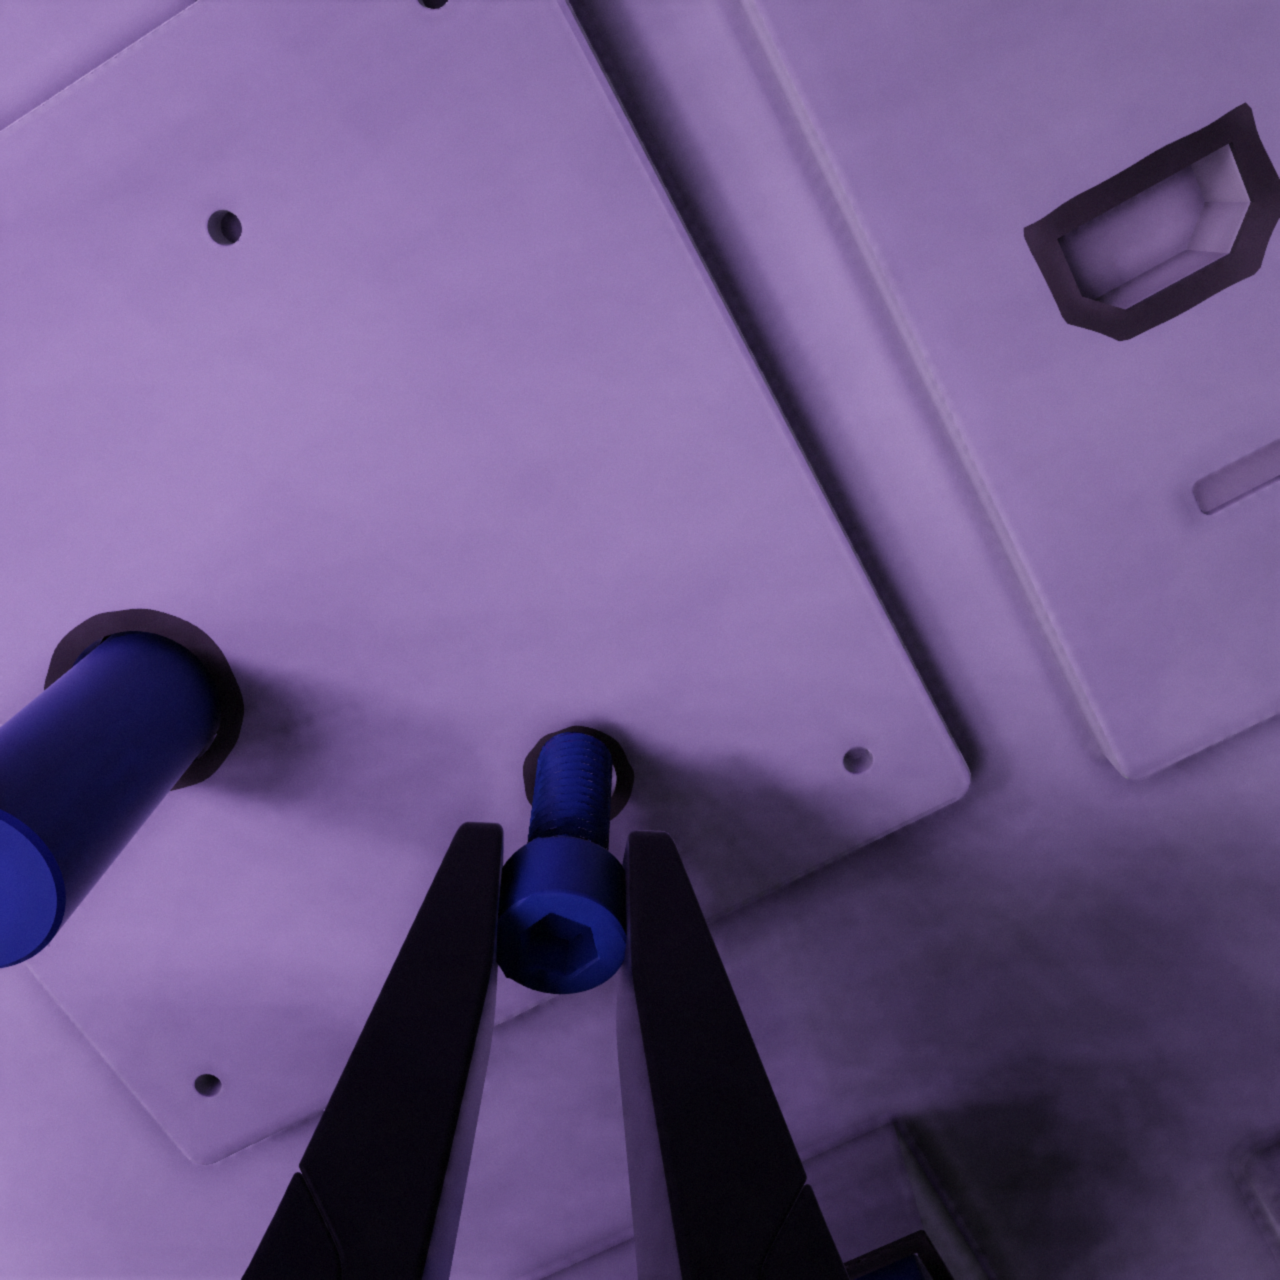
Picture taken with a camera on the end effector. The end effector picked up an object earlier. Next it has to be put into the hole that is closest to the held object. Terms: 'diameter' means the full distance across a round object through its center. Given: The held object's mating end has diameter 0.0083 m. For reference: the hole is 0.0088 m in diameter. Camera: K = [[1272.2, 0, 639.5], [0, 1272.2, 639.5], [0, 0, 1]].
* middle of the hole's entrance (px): (577, 779)
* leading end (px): (575, 758)
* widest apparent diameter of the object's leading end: 74 px
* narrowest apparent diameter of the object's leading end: 61 px
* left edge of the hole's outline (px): (539, 775)
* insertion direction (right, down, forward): [-0.01, -0.33, 0.95]
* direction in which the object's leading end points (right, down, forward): [0.01, -0.50, 0.87]
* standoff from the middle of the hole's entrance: 4.4 mm
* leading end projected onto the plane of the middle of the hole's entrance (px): (577, 742)
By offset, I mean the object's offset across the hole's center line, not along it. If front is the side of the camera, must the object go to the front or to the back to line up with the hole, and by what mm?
To the back, 4.5 mm.
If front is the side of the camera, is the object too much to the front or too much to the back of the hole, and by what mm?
Too much to the front, 4.5 mm.
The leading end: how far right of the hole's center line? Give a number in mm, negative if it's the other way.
-0.5
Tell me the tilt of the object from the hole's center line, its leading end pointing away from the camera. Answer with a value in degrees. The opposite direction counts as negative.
-11.0
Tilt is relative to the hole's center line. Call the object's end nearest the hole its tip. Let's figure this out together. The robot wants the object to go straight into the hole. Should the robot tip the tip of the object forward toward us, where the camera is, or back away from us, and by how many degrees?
Back away from us, 11.0 degrees.
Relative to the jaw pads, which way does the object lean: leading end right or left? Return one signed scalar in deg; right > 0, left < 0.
2.8
